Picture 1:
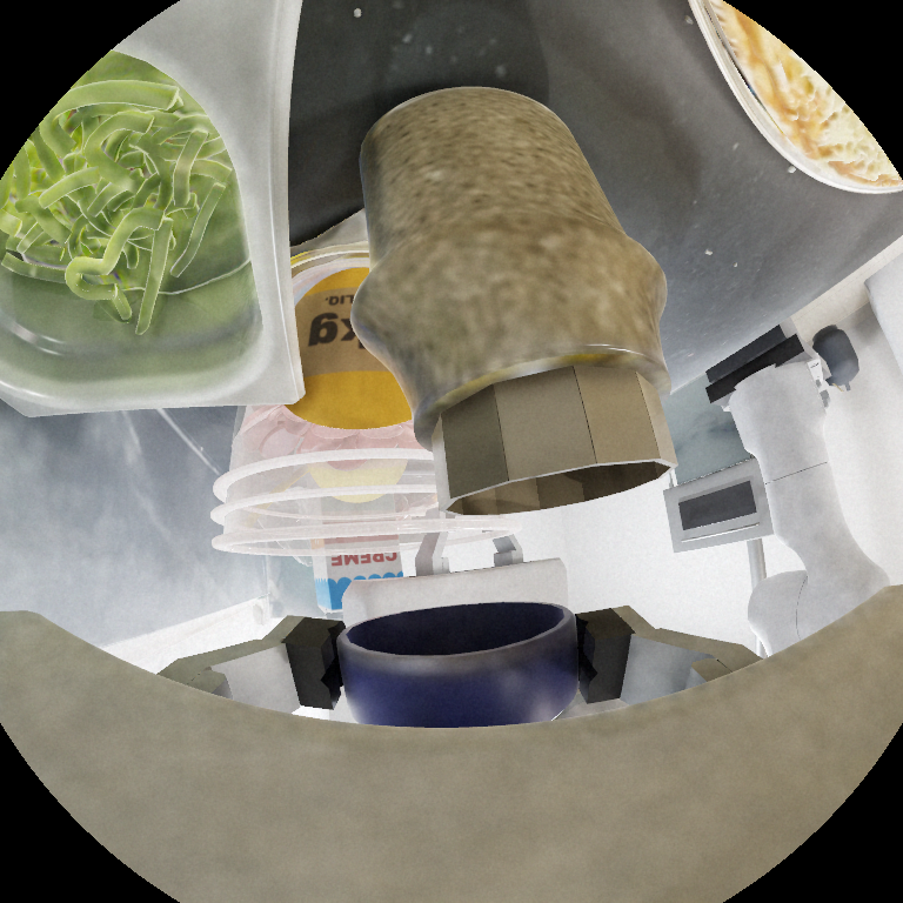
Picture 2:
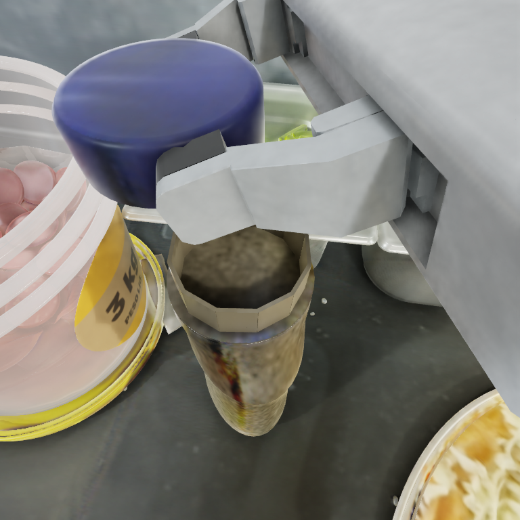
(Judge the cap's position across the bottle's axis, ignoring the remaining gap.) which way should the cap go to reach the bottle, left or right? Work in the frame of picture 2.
right

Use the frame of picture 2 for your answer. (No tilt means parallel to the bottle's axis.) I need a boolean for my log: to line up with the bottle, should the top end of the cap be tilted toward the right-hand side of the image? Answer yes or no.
yes

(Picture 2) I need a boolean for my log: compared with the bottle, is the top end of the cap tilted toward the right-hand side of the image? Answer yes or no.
no

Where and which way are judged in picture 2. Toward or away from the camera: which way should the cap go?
Toward the camera

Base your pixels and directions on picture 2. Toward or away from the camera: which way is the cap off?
Away from the camera
